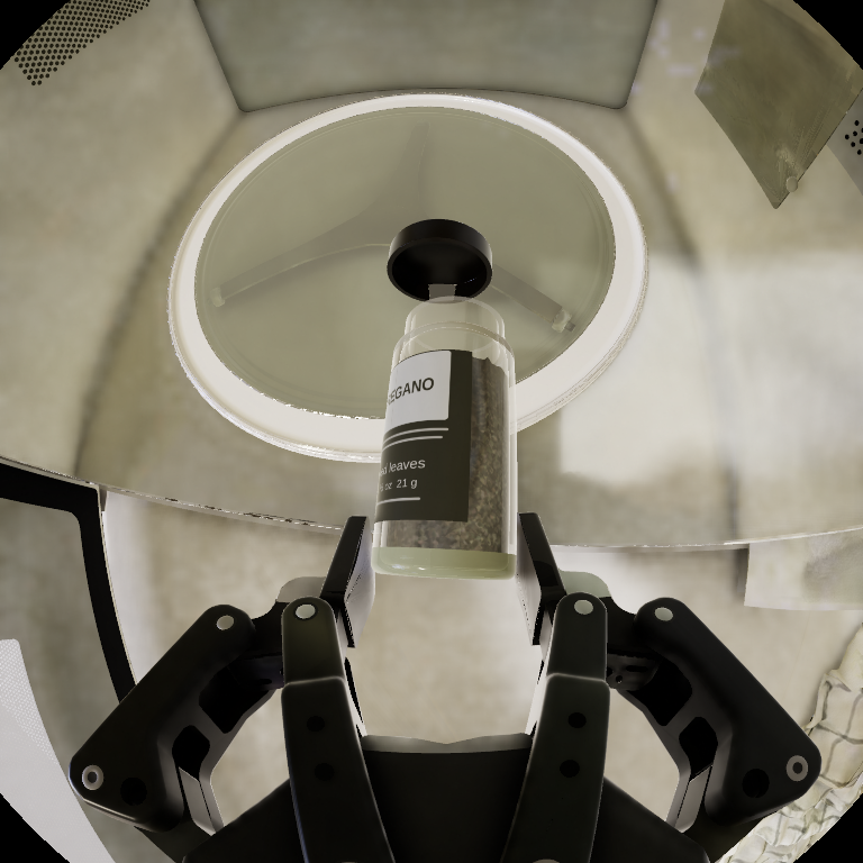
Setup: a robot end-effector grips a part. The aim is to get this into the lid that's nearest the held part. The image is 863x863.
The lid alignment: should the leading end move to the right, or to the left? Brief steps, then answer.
Leading end at (454, 328), lid at (439, 274)
Gap along the axis ≈ 28.5 mm
Pushed straight in, it lands at (457, 271)
Its miss has a component of 17.9 px to the right
Scale that way ≈ 2.39 px/mm
Offset = 17.9 / 2.39 = 7.5 mm
So: left
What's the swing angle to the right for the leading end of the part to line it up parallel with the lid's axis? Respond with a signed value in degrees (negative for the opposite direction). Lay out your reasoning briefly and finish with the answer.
Leading end at (454, 328)
50 mm back along its center line: (449, 453)
If it were straight, that would be at (448, 457)
The difference has a component of 0.4 px to the right
At about 3.03 px/mm, that's 0.4 / 3.03 = 0.1 mm
Its rear end leans asin(0.1 / 50) = 0° that way
So: 0
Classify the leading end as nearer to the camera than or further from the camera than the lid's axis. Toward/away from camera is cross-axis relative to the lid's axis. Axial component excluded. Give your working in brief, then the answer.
Leading end at (454, 328), lid at (439, 274)
Gap along the axis ≈ 28.5 mm
Pushed straight in, it lands at (457, 271)
Its miss has a component of 3.6 px nearer to the camera
Scale that way ≈ 1.5 px/mm
Offset = 3.6 / 1.5 = 2.4 mm
So: nearer
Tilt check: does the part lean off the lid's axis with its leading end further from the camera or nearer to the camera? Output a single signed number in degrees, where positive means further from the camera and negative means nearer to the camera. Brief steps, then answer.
Leading end at (454, 328)
50 mm back along its center line: (449, 453)
If it were straight, that would be at (448, 457)
The difference has a component of 2.8 px nearer to the camera
At about 0.7 px/mm, that's 2.8 / 0.7 = 4.0 mm
Its rear end leans asin(4.0 / 50) = 5° that way, so its leading end points further from the camera
So: +5
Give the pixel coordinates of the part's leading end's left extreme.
(405, 325)
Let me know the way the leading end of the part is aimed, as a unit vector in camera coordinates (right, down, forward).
[0.06, -0.93, 0.36]
